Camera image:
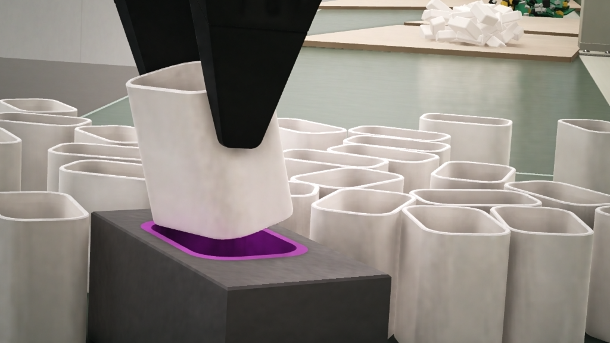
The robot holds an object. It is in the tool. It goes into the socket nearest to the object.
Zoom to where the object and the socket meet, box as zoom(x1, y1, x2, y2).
zoom(70, 40, 370, 340)
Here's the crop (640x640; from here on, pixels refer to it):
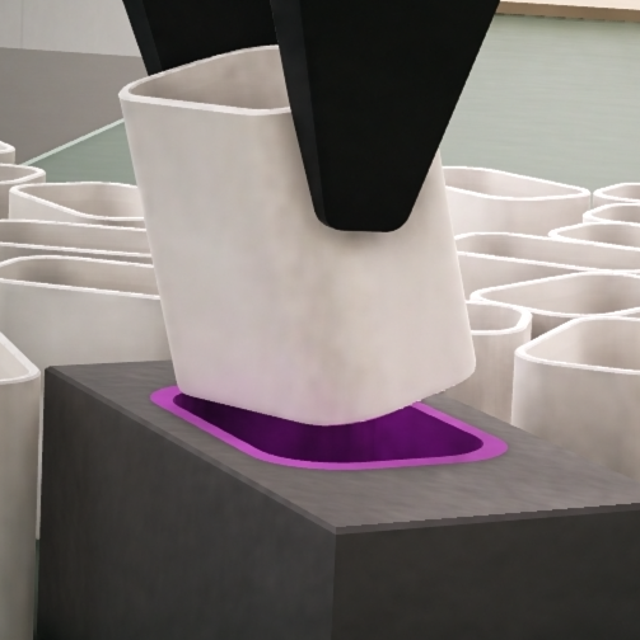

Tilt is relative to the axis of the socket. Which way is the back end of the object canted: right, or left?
It's canted left.

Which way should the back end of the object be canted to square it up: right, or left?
It should be canted right.
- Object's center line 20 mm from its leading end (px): (298,237)
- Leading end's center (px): (325,379)

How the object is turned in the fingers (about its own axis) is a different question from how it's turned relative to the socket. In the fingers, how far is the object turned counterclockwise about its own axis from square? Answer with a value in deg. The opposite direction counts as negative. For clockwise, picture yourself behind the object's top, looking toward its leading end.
13
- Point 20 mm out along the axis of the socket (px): (331,274)
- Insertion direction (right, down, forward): [-0.05, 0.98, 0.17]
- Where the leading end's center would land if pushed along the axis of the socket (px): (323,420)
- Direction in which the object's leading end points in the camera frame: [0.16, 0.95, 0.28]

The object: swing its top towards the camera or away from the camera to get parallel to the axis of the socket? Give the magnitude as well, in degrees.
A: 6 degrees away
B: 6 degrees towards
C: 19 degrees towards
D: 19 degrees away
A

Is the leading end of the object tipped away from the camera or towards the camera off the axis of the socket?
Away

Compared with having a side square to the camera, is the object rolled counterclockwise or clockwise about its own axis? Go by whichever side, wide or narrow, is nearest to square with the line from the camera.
Counterclockwise
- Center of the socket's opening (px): (325,420)

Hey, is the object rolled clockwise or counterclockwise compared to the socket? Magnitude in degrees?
12 degrees counterclockwise
